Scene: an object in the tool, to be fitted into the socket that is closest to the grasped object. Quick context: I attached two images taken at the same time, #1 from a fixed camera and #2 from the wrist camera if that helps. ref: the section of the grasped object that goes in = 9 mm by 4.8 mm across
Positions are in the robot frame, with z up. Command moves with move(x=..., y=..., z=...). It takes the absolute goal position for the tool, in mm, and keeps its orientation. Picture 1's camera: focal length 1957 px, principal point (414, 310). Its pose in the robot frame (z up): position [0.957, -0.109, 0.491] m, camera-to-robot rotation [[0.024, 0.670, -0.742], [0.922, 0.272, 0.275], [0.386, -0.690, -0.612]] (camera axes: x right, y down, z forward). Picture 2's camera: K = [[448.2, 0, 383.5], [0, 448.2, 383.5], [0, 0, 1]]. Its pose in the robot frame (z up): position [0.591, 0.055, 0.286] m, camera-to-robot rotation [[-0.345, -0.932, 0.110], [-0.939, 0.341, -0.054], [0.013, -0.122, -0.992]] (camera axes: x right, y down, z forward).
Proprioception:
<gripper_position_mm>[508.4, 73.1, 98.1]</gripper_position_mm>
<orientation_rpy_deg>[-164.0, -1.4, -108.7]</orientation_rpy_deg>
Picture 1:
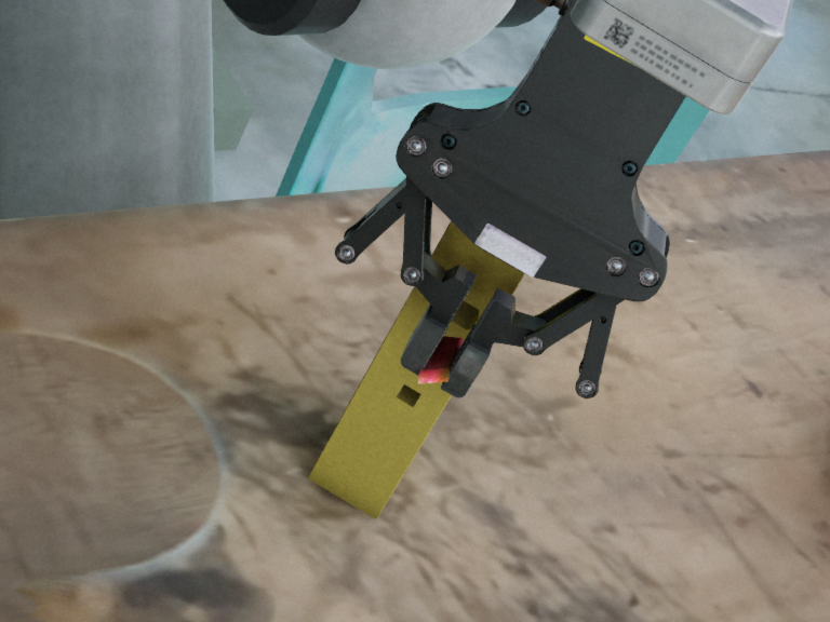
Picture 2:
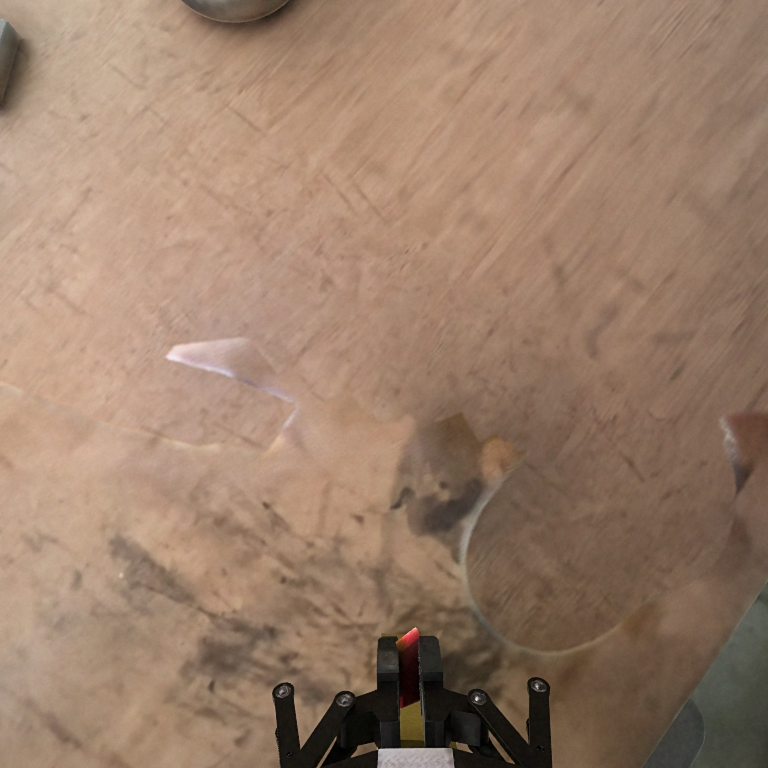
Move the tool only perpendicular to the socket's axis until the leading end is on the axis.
move(x=507.3, y=70.4, z=97.9)
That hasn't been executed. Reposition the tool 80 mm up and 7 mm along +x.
move(x=515.4, y=73.1, z=178.1)
